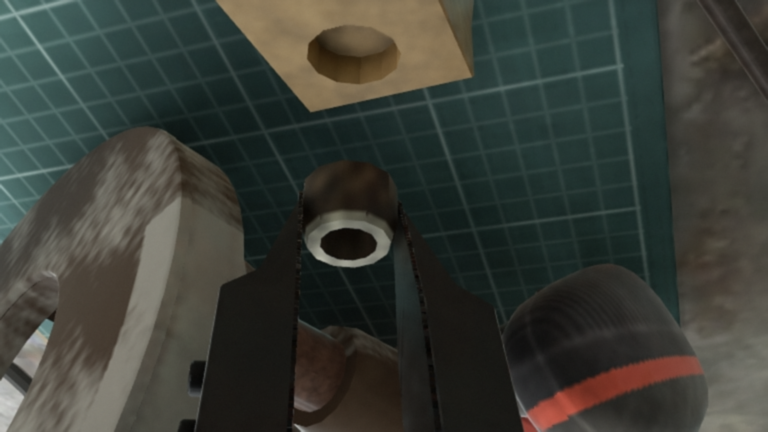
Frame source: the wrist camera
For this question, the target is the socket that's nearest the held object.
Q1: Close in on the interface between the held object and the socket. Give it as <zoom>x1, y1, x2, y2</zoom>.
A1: <zoom>150, 0, 500, 350</zoom>
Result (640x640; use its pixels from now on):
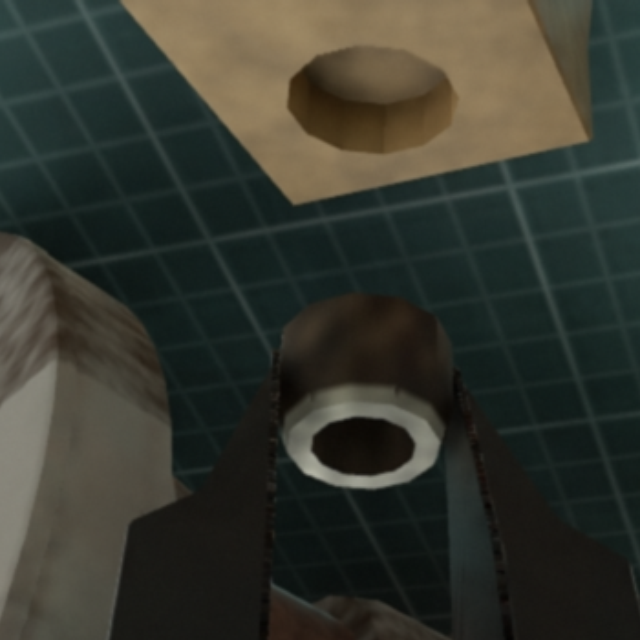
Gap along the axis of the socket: 31.2 mm
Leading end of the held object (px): (365, 349)
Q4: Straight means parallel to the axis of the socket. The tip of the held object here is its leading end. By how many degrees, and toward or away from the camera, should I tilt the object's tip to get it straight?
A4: 12 degrees, toward the camera.
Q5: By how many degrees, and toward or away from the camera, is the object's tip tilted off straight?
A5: 12 degrees, away from the camera.
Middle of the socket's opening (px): (372, 103)
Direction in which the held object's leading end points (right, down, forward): [-0.01, -0.80, 0.60]
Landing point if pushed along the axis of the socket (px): (372, 118)
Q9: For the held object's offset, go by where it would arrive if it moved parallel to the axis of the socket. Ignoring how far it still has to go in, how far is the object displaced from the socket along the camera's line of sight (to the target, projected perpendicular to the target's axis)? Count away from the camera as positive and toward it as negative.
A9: +2.9 mm
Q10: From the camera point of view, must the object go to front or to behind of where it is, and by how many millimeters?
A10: To front, 2.9 mm
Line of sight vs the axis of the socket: 52°
